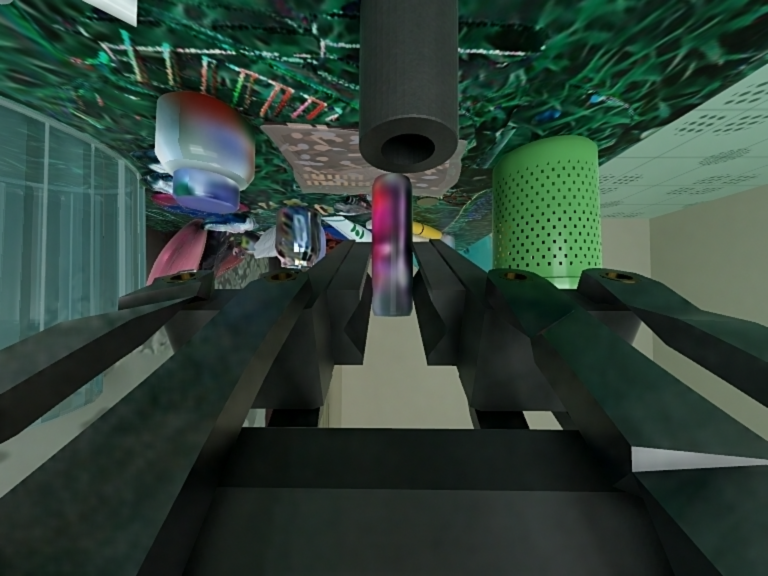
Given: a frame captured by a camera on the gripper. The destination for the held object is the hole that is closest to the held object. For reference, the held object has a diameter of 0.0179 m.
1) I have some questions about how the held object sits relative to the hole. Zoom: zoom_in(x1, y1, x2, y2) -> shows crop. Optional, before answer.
zoom_in(260, 80, 550, 370)
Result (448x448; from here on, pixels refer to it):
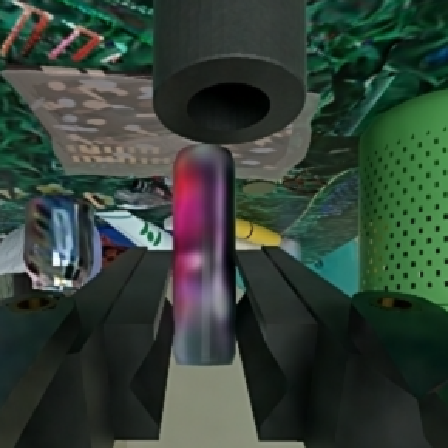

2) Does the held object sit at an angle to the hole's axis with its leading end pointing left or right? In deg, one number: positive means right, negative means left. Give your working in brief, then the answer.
Leading end at (204, 157)
50 mm back along its center line: (204, 331)
If it were straight, that would be at (203, 331)
The difference has a component of 1.3 px right
At about 3.54 px/mm, that's 1.3 / 3.54 = 0.4 mm
Its tail end leans asin(0.4 / 50) = 0° that way
Answer: 0

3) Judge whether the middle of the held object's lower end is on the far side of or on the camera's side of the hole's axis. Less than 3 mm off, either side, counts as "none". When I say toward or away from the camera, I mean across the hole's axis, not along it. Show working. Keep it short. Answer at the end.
Leading end at (204, 157), hole at (228, 109)
Gap along the axis ≈ 8.3 mm
Pushed straight in, it lands at (204, 128)
Its miss has a component of 18.8 px away from the camera
Scale that way ≈ 1.98 px/mm
Offset = 18.8 / 1.98 = 9.5 mm
Answer: Far side

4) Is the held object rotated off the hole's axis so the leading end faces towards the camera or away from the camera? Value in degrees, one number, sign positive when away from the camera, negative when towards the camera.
0

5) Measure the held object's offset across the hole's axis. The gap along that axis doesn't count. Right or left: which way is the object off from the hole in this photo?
It's off to the left.
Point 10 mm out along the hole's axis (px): (228, 146)
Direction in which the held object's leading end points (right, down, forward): [0.00, -1.00, 0.04]
